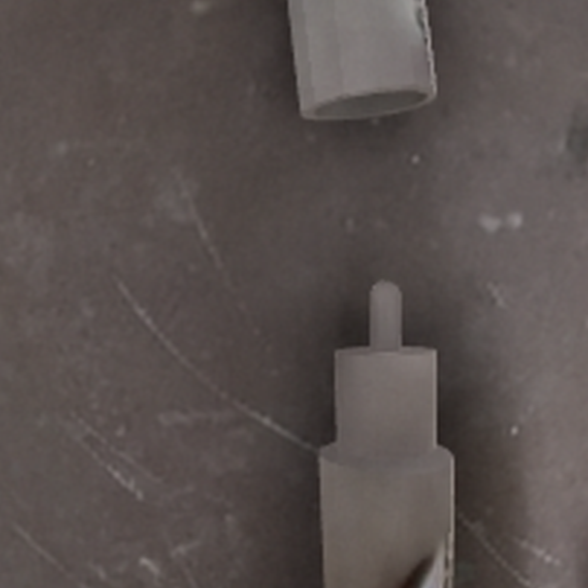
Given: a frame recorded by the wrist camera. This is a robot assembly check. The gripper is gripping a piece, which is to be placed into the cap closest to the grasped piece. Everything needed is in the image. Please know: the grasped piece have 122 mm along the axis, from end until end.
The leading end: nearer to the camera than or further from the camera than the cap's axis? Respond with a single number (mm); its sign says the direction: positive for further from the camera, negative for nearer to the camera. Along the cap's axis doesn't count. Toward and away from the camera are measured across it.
-2.9
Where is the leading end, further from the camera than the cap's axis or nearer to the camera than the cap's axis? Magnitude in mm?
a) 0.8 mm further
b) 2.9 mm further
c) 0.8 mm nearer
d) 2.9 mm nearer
d
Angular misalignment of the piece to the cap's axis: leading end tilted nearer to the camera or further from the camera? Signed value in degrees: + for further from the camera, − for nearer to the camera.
4
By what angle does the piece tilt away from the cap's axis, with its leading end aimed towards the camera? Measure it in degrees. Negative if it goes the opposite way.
-4
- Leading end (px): (384, 280)
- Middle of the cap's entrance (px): (369, 104)
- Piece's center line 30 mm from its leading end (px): (387, 546)
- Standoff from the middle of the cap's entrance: 19.8 mm
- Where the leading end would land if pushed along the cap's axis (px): (365, 99)
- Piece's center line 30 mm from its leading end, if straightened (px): (411, 537)
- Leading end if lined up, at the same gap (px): (388, 278)
